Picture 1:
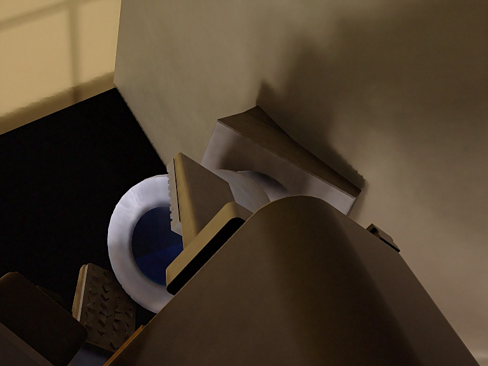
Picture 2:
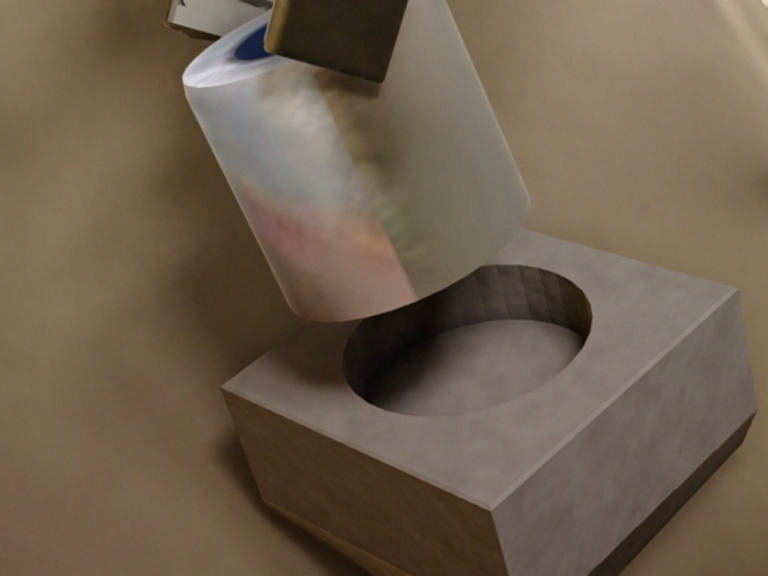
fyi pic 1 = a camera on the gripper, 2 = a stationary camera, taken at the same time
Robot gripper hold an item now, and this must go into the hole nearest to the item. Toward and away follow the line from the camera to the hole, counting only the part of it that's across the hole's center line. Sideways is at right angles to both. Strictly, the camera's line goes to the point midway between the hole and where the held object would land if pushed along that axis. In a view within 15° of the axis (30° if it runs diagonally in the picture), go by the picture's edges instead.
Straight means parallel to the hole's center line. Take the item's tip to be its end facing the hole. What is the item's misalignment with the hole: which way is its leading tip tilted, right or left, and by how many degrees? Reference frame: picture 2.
Right, 8 degrees
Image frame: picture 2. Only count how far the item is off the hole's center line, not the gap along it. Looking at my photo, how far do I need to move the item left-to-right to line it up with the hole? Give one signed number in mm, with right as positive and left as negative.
+7.0 mm
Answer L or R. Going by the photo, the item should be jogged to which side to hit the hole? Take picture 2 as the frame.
R
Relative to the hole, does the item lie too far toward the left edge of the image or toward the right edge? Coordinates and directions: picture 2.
It lies too far toward the left edge.
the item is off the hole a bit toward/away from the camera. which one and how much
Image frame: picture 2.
toward, 0.7 mm
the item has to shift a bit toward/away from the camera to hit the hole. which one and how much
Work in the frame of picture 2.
away, 0.7 mm
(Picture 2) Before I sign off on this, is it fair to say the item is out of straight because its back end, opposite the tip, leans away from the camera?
Yes
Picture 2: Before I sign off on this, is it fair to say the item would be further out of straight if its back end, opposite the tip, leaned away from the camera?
Yes
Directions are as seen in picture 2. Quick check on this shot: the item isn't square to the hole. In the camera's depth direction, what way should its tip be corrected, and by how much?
Away from the camera, 8°
